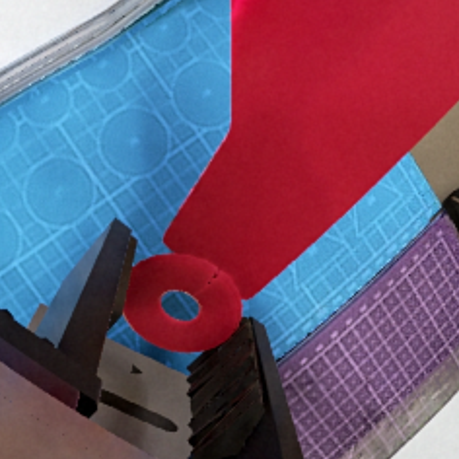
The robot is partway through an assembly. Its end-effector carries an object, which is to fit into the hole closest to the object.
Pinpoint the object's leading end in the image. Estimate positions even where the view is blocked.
(152, 343)
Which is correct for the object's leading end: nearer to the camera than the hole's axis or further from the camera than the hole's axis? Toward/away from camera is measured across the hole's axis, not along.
nearer
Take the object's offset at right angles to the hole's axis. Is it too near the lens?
Yes
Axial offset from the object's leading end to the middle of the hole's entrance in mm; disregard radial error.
31.8 mm
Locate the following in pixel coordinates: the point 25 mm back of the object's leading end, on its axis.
(191, 292)
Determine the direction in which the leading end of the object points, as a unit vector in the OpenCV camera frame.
[-0.50, 0.80, 0.33]
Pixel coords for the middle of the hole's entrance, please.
(129, 407)
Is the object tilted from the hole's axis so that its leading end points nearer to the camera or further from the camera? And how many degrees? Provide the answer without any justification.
5 degrees further
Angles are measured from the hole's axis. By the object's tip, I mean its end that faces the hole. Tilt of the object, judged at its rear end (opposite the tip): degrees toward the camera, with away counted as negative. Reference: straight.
5°
